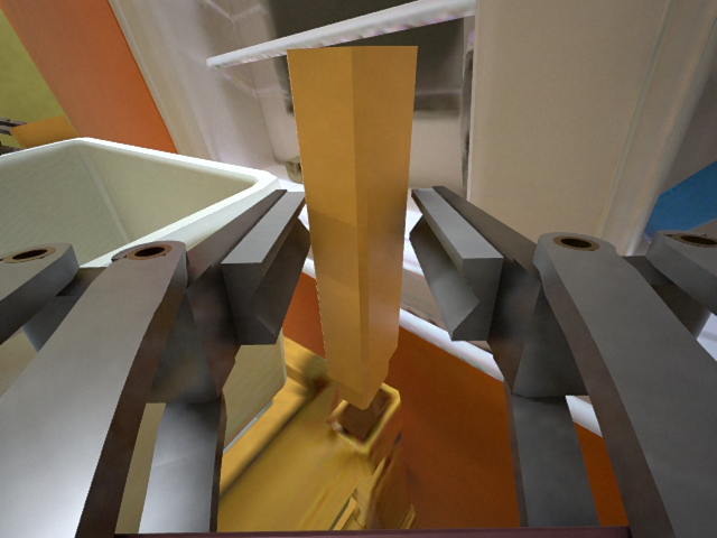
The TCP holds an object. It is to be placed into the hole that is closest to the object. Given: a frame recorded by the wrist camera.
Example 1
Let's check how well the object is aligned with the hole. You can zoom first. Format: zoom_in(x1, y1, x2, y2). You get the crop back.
zoom_in(160, 180, 460, 480)
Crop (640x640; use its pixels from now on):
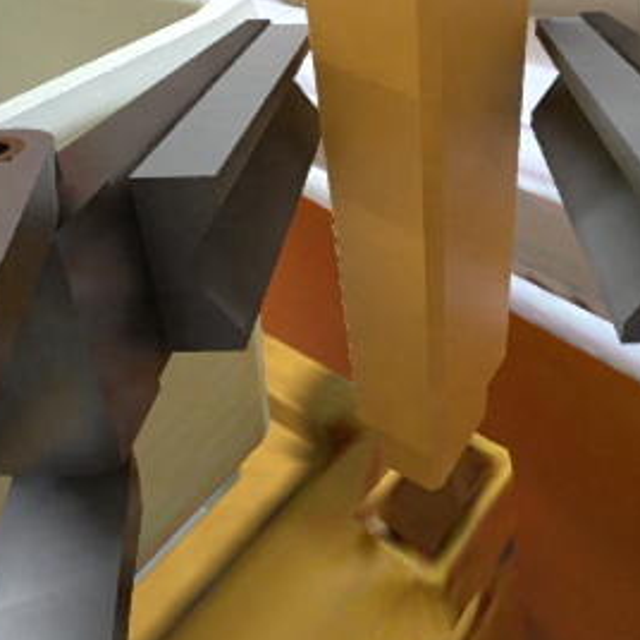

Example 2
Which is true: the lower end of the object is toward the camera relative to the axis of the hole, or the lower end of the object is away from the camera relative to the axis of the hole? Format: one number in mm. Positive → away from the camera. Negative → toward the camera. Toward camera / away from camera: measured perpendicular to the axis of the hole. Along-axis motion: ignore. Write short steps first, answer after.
Lower end at (435, 434), hole at (432, 486)
Gap along the axis ≈ 12.2 mm
Pushed straight in, it lands at (442, 464)
Its miss has a component of 19.0 px away from the camera
Scale that way ≈ 3.66 px/mm
Offset = 19.0 / 3.66 = 5.2 mm
So: +5.2

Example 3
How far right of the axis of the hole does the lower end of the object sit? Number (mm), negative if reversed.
+3.6

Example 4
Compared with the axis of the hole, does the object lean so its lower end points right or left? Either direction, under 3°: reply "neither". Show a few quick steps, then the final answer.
Lower end at (435, 434)
50 mm back along its center line: (431, 279)
If it were straight, that would be at (400, 279)
The difference has a component of 30.0 px right
At about 5.02 px/mm, that's 30.0 / 5.02 = 6.0 mm
Its tail end leans asin(6.0 / 50) = 7° that way, so its lower end points left
So: Left

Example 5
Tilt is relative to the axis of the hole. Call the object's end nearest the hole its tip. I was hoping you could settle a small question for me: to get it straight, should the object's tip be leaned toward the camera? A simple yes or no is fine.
Yes

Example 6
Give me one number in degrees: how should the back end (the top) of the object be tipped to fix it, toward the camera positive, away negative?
-2°

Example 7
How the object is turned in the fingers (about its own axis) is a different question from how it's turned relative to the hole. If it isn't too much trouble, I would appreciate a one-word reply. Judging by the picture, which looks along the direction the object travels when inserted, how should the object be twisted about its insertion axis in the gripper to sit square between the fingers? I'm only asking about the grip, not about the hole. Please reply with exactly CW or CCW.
CCW

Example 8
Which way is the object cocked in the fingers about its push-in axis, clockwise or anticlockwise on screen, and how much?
clockwise, 31°

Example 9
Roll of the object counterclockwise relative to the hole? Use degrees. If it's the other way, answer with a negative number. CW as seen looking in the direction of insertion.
+7

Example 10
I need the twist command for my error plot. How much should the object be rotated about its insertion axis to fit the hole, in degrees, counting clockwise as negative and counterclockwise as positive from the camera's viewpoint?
-7°

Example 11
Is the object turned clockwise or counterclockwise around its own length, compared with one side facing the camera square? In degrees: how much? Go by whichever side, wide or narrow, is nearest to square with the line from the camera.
31° clockwise
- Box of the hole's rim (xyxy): [369, 429, 491, 553]
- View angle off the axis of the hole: 33°
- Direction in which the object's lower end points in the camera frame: [0.03, 0.82, 0.57]
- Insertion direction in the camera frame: [0.15, 0.82, 0.55]
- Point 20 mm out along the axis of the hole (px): (419, 436)
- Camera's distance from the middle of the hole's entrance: 17.8 cm
